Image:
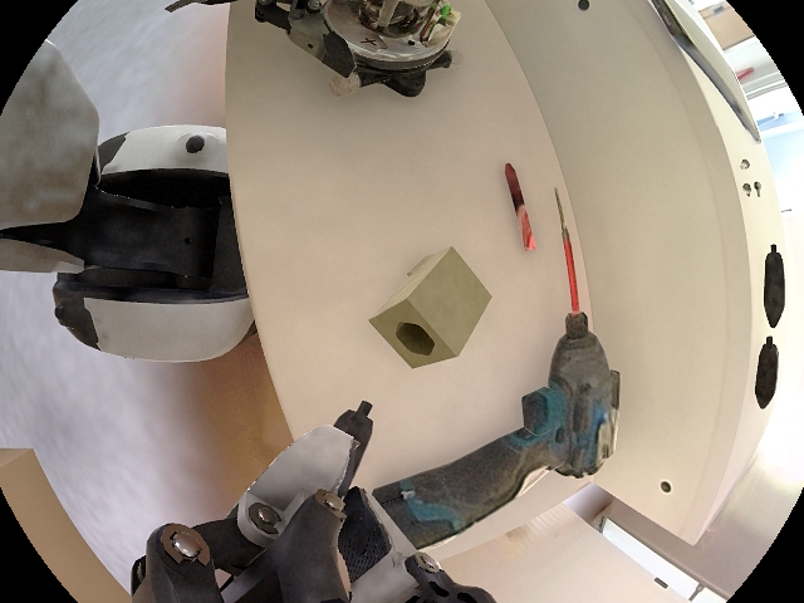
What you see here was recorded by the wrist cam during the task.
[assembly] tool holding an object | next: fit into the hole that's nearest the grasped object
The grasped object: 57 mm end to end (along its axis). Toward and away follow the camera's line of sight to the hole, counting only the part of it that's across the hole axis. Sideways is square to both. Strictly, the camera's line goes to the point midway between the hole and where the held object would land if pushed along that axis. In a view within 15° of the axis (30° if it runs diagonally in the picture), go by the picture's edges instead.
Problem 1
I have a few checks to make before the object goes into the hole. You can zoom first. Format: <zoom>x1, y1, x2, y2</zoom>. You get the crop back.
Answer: <zoom>300, 260, 490, 450</zoom>
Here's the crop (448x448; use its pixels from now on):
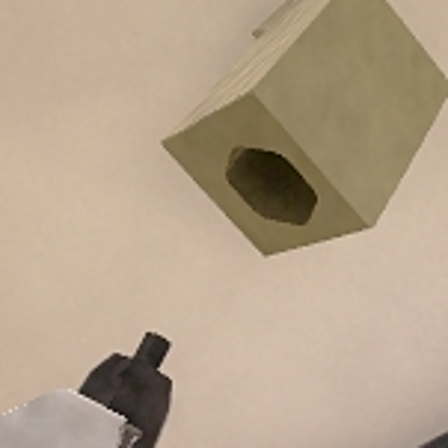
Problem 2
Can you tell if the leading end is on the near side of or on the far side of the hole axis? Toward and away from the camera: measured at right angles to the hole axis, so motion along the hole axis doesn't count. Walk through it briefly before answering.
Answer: Leading end at (158, 339), hole at (269, 187)
Gap along the axis ≈ 35.0 mm
Pushed straight in, it lands at (256, 212)
Its miss has a component of 28.9 px to the far side
Scale that way ≈ 2.73 px/mm
Offset = 28.9 / 2.73 = 10.6 mm
=> Far side
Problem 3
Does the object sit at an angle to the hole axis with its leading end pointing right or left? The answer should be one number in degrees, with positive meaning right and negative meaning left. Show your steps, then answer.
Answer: Leading end at (158, 339)
10 mm back along its center line: (134, 385)
If it were straight, that would be at (126, 380)
The difference has a component of 9.5 px right
At about 5.62 px/mm, that's 9.5 / 5.62 = 1.7 mm
Its tail end leans asin(1.7 / 10) = 10° that way, so its leading end points left
=> -10
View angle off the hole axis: 55 degrees
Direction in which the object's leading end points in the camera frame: [0.38, -0.68, 0.62]
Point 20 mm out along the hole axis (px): (214, 259)
